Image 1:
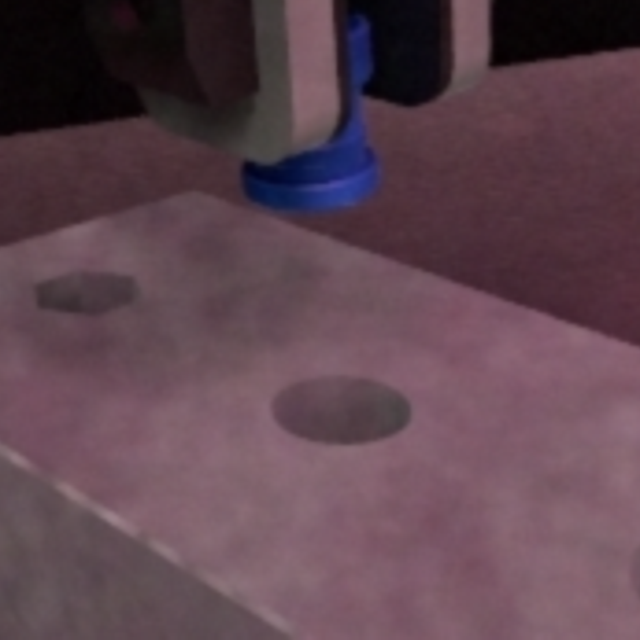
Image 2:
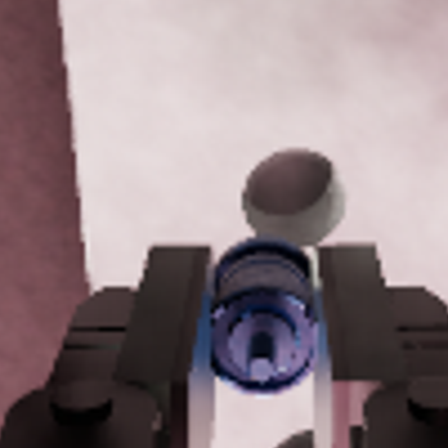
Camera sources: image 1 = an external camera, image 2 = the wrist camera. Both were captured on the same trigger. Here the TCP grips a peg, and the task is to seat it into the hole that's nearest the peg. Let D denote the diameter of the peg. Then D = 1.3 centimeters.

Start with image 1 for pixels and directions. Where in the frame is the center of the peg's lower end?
(311, 185)
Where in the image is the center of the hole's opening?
(341, 408)
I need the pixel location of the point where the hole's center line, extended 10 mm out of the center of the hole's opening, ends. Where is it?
(344, 316)
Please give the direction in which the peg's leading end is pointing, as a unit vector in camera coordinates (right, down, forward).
[0.06, 0.97, 0.24]
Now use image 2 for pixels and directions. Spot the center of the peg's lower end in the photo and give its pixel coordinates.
(265, 286)
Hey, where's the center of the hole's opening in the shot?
(294, 199)
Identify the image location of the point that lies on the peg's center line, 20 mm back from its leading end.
(261, 359)
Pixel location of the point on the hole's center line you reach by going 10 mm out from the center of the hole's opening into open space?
(303, 225)
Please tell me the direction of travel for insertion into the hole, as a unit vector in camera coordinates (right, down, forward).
[-0.11, -0.21, 0.97]
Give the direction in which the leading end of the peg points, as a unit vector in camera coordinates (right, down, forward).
[0.00, -0.19, 0.98]
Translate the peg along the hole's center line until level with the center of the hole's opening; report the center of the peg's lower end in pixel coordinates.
(247, 212)
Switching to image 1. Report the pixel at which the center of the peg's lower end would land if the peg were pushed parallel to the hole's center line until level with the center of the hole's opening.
(304, 435)
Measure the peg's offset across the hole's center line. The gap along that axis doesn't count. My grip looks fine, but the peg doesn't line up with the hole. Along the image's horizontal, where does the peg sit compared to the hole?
To the left of it.
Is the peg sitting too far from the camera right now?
No
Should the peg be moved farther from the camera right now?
Yes
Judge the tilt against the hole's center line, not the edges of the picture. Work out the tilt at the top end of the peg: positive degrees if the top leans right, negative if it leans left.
-5°
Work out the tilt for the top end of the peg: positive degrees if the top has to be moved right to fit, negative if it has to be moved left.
+5°
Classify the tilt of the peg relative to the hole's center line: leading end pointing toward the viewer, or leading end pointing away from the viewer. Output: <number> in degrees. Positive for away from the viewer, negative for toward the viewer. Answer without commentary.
4
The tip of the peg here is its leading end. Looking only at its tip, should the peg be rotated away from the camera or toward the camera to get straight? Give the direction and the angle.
Toward the camera, 4°
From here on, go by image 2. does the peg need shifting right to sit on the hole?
yes
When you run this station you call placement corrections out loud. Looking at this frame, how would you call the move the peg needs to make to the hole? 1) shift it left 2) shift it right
2
